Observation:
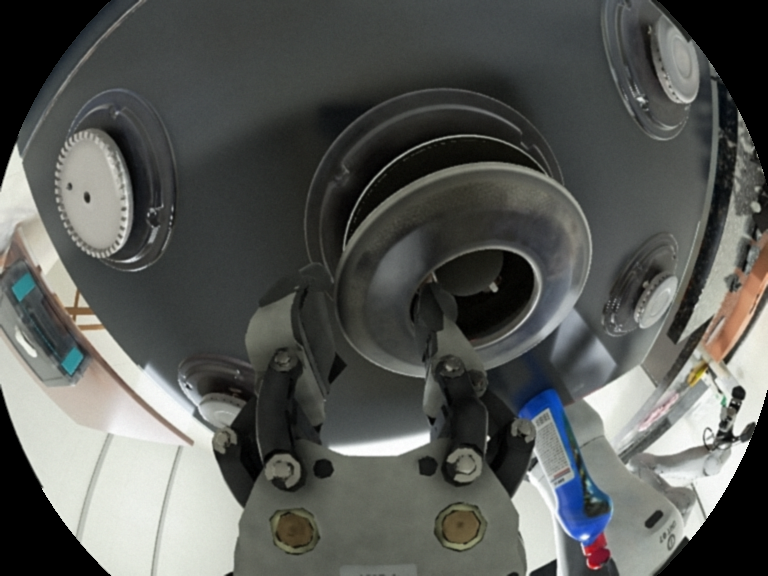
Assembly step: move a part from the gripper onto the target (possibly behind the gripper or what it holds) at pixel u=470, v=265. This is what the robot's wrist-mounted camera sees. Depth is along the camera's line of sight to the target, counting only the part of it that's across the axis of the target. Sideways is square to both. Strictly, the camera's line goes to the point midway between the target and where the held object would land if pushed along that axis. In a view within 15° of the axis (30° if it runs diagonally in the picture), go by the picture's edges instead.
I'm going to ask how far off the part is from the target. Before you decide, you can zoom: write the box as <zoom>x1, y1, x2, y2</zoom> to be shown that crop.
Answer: <zoom>330, 60, 680, 410</zoom>
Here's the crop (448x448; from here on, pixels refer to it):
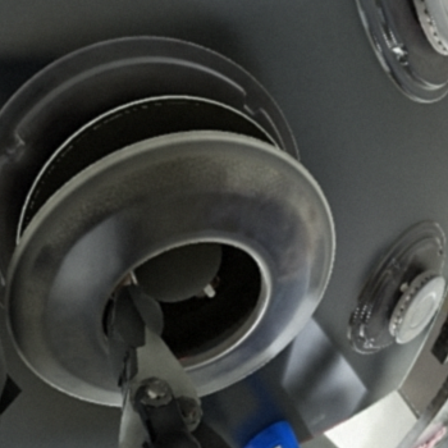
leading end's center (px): (185, 308)
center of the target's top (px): (179, 263)
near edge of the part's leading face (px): (85, 167)
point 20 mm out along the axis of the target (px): (197, 290)
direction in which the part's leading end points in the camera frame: [-0.05, -0.65, 0.76]
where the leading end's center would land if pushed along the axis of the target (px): (169, 280)
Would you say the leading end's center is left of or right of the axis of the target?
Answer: left
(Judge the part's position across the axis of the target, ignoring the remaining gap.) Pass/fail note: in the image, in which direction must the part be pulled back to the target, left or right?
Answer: Right
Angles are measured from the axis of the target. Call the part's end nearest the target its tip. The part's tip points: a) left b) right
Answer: b
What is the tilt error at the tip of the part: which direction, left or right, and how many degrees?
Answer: Right, 5.0°
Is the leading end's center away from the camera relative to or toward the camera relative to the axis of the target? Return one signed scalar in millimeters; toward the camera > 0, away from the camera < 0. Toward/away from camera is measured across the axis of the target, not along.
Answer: -4
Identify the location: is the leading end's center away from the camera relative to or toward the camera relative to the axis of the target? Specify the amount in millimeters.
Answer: 4 mm away
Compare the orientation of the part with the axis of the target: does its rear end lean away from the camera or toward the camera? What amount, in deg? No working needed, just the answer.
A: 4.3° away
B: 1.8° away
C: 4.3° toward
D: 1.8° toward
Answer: A
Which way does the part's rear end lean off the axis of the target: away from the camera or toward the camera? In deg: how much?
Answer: 4.3° away
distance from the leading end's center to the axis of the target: 9 mm
